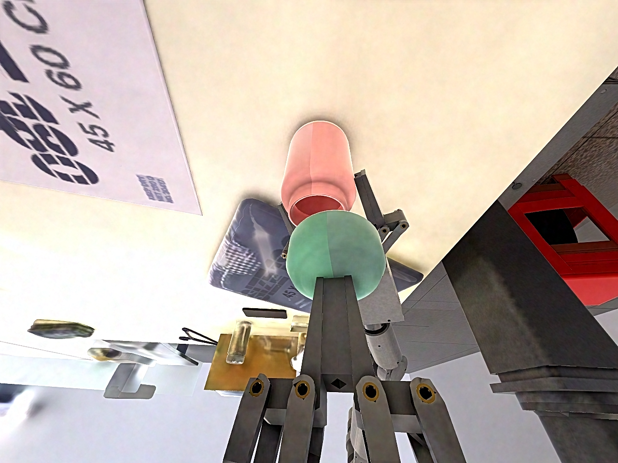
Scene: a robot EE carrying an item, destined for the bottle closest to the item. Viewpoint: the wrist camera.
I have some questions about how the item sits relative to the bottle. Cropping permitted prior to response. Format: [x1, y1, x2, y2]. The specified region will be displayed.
[260, 160, 430, 330]
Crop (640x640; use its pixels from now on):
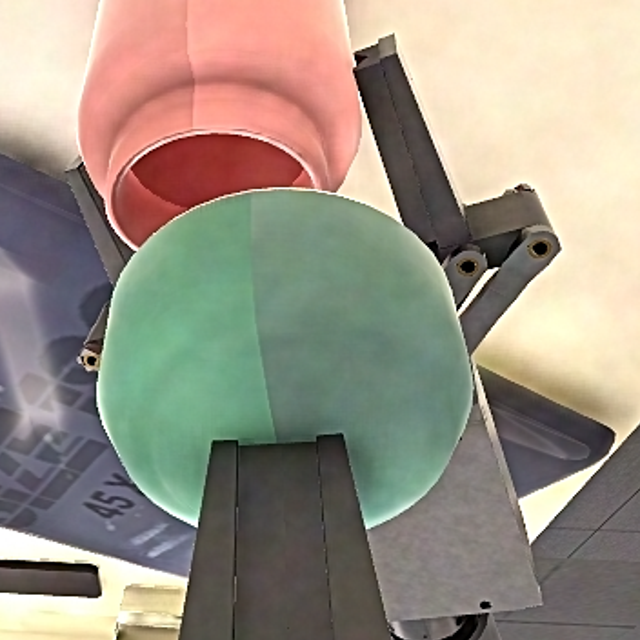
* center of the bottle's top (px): (215, 206)
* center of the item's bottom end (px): (277, 324)
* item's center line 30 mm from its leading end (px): (280, 424)
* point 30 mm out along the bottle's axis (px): (213, 299)
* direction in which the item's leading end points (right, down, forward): [0.08, -0.57, 0.82]
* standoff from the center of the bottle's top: 38.0 mm
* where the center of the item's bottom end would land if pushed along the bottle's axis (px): (272, 202)
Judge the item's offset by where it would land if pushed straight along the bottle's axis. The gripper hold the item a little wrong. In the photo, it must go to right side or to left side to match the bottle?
Left side
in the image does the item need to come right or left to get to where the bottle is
left
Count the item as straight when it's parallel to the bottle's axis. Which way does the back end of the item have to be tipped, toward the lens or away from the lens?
Away from the lens
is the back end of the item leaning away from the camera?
no
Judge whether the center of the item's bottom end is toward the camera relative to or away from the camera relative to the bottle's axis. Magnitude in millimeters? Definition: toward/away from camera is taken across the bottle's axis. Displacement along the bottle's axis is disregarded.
toward, 1.3 mm
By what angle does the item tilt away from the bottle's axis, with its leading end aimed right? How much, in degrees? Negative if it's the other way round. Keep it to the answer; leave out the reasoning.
+1
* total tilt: 15 degrees
